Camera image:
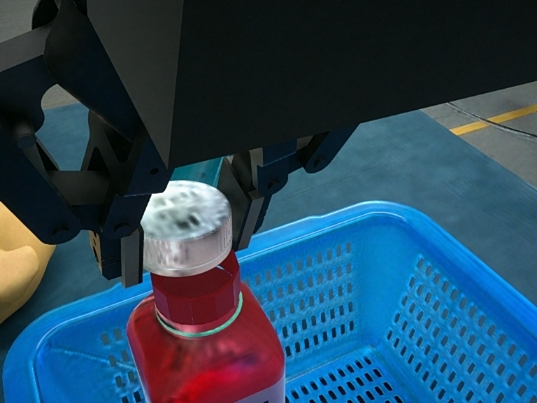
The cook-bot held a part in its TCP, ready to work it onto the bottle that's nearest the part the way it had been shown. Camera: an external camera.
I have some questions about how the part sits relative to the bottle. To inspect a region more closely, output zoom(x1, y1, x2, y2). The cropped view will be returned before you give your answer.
zoom(110, 180, 300, 370)
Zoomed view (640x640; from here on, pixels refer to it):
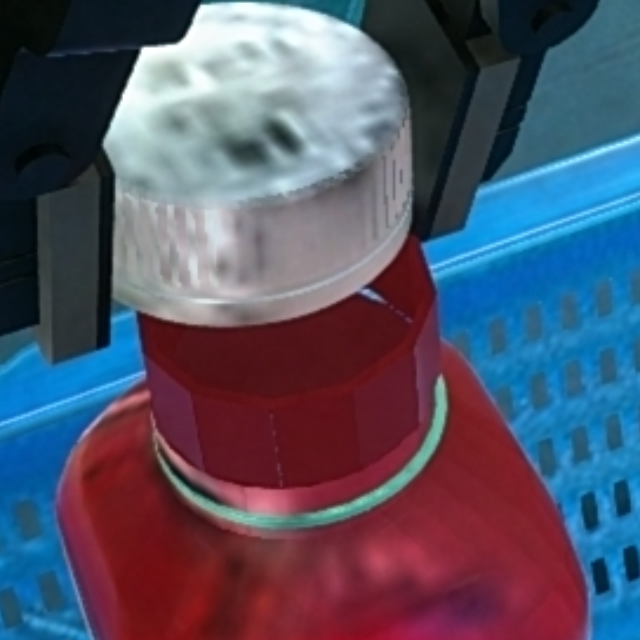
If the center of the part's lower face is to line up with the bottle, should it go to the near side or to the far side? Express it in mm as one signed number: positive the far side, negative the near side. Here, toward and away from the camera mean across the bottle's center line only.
-12.0
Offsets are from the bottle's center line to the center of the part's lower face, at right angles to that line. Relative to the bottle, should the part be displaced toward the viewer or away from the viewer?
Toward the viewer
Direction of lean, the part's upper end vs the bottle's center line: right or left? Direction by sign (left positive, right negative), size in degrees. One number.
-3.4
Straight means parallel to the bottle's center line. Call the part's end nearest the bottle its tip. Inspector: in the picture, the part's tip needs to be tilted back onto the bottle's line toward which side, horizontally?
Right
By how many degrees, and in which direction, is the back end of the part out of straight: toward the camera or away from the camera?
1.9°, away from the camera
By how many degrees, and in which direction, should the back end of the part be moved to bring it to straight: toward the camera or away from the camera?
1.9°, toward the camera
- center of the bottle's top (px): [285, 294]
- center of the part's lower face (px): [240, 208]
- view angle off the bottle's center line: 45.9 degrees
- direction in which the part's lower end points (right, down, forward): [-0.04, 0.82, 0.58]
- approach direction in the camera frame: [0.01, 0.79, 0.61]
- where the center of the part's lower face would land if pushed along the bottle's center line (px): [243, 228]
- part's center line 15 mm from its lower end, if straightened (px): [226, 108]
